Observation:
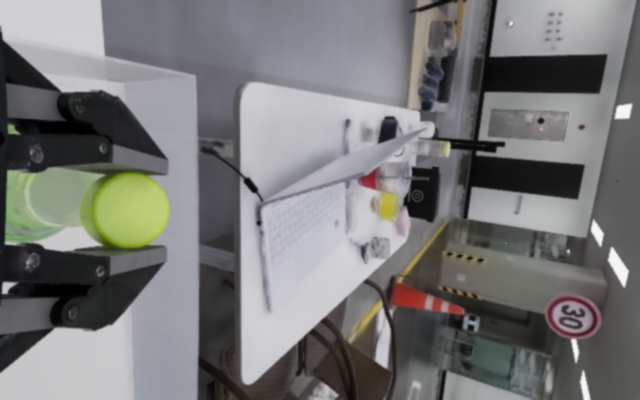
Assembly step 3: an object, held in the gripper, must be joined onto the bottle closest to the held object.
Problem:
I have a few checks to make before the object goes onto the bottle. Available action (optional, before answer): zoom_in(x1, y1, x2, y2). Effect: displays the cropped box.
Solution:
zoom_in(0, 110, 210, 320)
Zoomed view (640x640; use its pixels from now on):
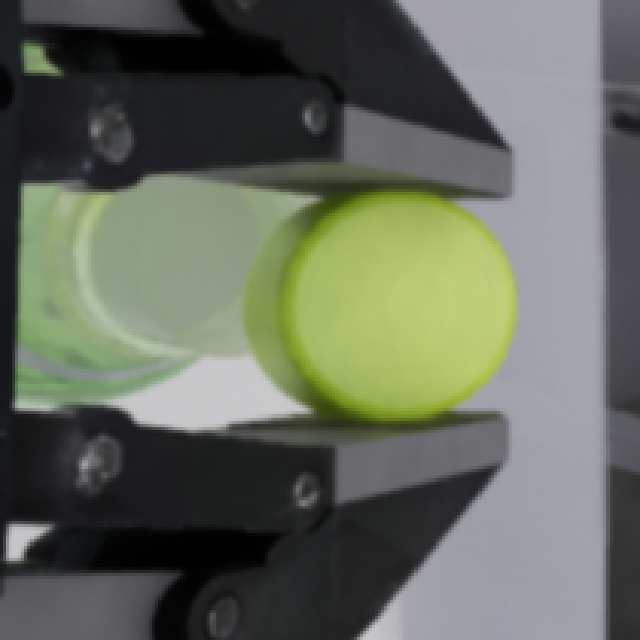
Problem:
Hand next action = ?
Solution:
Swing the object's back end 5.8 degrees down in the image and 16.0 degrees away from the camera, pivoting on its leading end. Move the object 1.6 mm up in the image and 6.0 mm toward the camera. Then push it straight on.
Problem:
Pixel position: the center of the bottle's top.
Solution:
x=241, y=263
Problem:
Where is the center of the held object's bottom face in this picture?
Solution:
x=369, y=305
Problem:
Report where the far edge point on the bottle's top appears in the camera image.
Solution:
x=327, y=284
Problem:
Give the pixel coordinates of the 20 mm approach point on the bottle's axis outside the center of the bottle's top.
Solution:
x=337, y=285
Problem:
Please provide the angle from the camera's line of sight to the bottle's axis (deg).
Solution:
32.3
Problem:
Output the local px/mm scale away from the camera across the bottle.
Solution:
7.4
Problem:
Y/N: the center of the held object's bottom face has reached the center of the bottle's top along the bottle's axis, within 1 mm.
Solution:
No
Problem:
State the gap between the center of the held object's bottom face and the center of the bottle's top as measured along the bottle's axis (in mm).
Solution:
19.0
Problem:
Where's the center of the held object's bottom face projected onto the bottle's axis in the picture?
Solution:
x=332, y=284
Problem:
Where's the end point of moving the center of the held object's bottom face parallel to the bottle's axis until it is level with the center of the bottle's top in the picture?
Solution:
x=279, y=284
